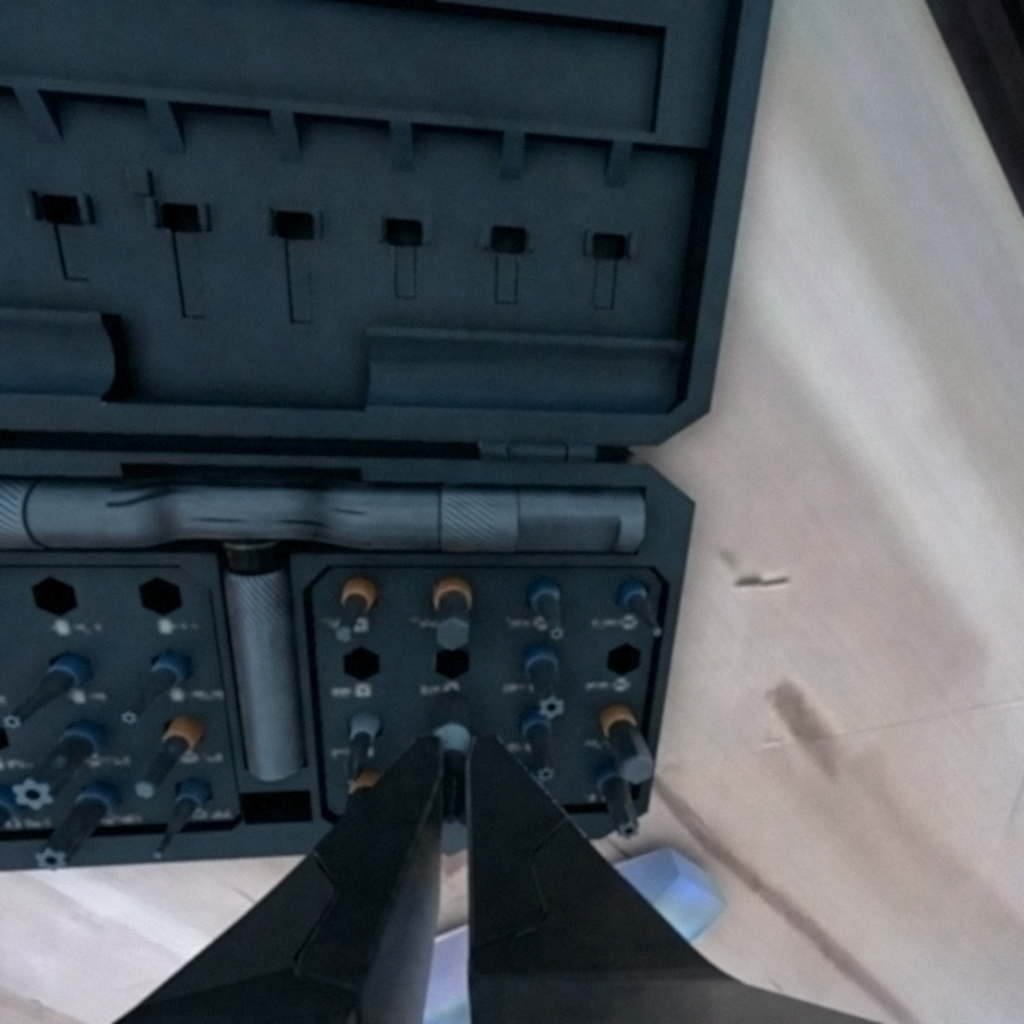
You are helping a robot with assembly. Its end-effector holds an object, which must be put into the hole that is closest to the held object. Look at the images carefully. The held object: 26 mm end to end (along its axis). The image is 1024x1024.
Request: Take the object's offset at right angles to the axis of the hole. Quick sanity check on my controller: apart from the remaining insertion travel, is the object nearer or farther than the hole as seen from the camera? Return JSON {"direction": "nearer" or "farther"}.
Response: {"direction": "farther"}
